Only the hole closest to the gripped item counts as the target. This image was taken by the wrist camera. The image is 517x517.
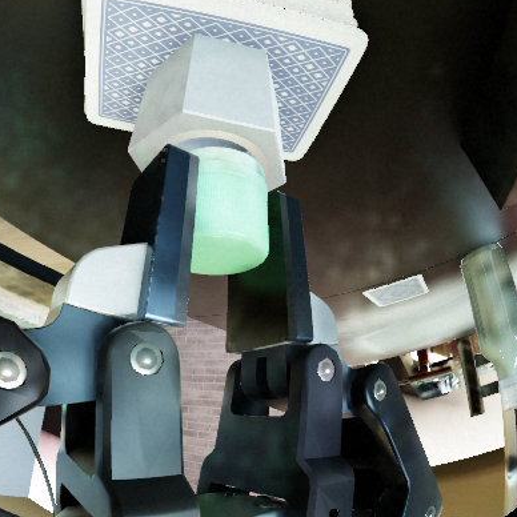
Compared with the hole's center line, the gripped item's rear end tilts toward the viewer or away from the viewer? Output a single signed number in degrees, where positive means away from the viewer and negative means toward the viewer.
0.0
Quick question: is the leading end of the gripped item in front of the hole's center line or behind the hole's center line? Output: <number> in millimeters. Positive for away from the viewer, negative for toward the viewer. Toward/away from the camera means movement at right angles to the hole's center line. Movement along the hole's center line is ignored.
-3.2
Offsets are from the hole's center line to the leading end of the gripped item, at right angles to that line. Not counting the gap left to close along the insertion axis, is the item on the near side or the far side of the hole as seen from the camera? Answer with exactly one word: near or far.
near
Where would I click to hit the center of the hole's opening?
(209, 169)
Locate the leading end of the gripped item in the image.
(215, 177)
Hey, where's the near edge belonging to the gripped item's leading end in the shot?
(218, 146)
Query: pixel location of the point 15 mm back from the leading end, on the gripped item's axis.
(213, 228)
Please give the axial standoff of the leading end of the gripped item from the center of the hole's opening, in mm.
4.7
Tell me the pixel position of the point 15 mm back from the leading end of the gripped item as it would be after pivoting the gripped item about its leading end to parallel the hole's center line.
(212, 228)
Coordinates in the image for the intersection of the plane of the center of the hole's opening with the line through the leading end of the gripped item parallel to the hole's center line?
(216, 163)
